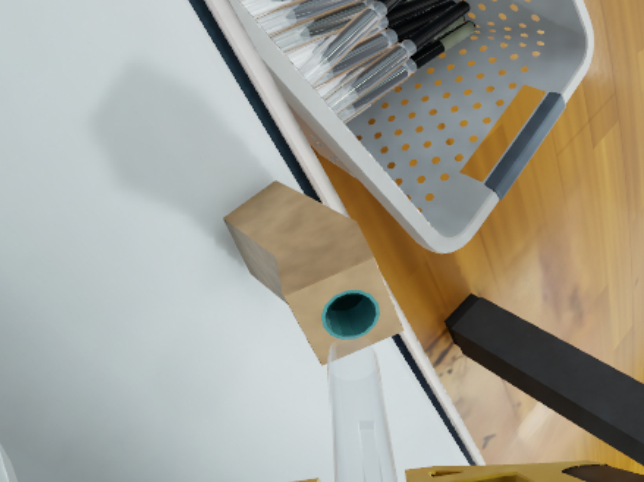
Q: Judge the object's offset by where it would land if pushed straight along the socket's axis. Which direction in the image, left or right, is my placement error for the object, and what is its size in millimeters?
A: Left, 3 mm

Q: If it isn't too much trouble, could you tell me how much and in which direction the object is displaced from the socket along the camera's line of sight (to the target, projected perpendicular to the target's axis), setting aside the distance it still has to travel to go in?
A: 3 mm away from the camera

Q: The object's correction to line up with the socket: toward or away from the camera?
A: Toward

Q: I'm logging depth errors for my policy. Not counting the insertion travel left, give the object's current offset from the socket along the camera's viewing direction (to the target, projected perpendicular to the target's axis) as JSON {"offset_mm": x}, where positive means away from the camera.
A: {"offset_mm": 3}

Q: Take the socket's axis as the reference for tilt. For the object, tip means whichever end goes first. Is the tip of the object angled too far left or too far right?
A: Too far right

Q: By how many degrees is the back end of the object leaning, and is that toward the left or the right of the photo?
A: 8°, toward the left.
